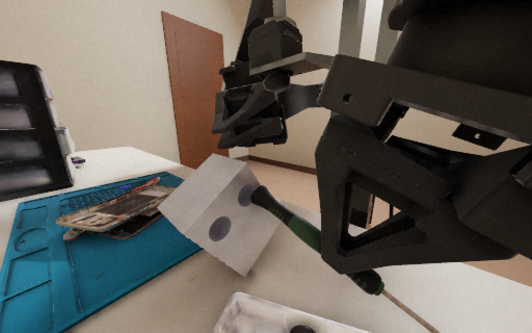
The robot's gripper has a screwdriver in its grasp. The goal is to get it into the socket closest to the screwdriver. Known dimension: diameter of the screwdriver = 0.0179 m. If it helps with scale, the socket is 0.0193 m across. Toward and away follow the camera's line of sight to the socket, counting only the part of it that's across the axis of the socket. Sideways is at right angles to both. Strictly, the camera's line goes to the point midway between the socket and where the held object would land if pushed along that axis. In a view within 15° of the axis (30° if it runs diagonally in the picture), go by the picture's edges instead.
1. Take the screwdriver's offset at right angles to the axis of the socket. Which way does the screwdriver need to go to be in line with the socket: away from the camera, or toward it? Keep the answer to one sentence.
It needs to go toward the camera.
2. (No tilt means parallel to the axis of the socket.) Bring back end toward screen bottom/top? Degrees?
Toward screen top, 13°
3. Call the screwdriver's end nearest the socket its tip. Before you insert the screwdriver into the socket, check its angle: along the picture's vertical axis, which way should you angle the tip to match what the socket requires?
Down
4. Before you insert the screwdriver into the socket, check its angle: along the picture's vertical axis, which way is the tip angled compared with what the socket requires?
Up
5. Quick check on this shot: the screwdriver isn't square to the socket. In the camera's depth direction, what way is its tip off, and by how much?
Toward the camera, 14°
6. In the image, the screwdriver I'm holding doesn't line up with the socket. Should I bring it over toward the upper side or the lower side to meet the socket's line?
lower
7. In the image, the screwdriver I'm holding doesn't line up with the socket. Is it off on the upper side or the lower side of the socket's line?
upper
